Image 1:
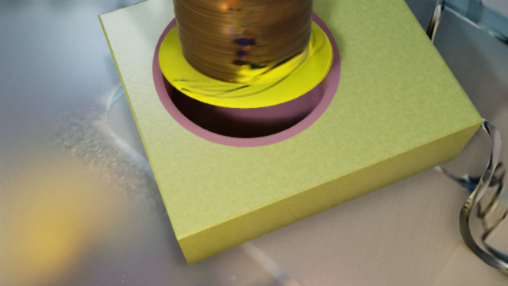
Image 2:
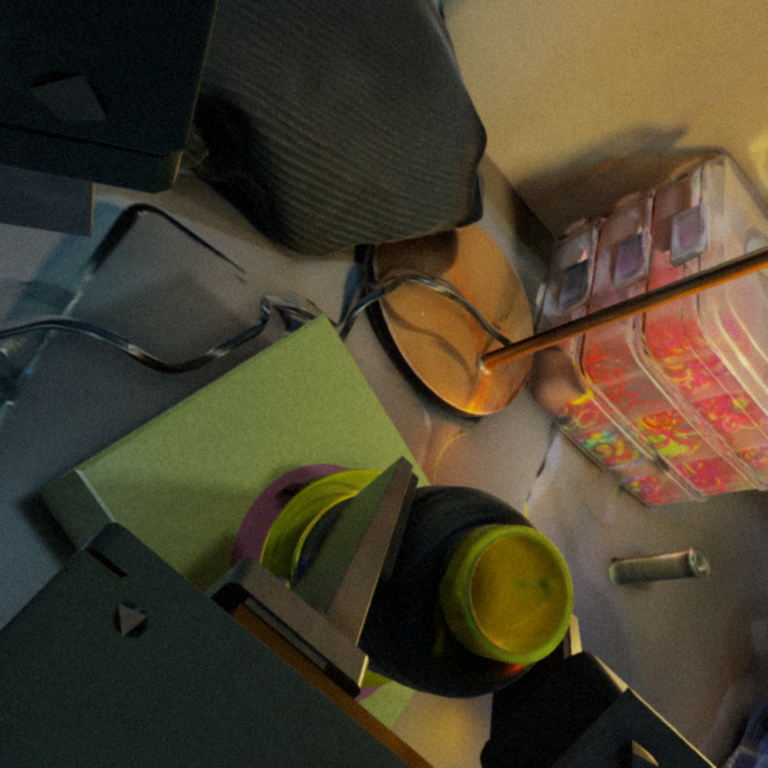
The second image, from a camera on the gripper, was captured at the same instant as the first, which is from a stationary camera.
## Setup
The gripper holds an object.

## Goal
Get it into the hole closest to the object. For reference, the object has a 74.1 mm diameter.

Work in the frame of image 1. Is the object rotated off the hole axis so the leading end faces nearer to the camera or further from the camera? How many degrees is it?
19 degrees nearer
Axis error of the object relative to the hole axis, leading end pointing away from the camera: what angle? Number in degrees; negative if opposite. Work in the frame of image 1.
-19
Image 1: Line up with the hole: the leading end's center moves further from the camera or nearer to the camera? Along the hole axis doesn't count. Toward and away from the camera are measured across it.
further
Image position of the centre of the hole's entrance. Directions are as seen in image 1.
(246, 62)
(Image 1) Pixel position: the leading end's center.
(245, 51)
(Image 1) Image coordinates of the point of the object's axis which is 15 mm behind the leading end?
(245, 21)
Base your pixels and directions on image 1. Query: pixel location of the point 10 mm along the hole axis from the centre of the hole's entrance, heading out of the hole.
(246, 49)
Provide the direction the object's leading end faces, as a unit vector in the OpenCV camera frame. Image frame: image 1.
[0.01, 0.71, 0.71]
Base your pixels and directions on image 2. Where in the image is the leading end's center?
(363, 574)
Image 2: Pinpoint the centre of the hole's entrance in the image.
(334, 579)
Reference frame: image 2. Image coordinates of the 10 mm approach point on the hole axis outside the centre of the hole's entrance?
(351, 577)
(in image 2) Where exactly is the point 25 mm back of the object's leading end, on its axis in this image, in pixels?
(390, 577)
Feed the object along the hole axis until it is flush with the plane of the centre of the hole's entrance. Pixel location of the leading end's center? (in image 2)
(341, 577)
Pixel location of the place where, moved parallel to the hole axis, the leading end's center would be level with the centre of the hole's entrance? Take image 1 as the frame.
(246, 68)
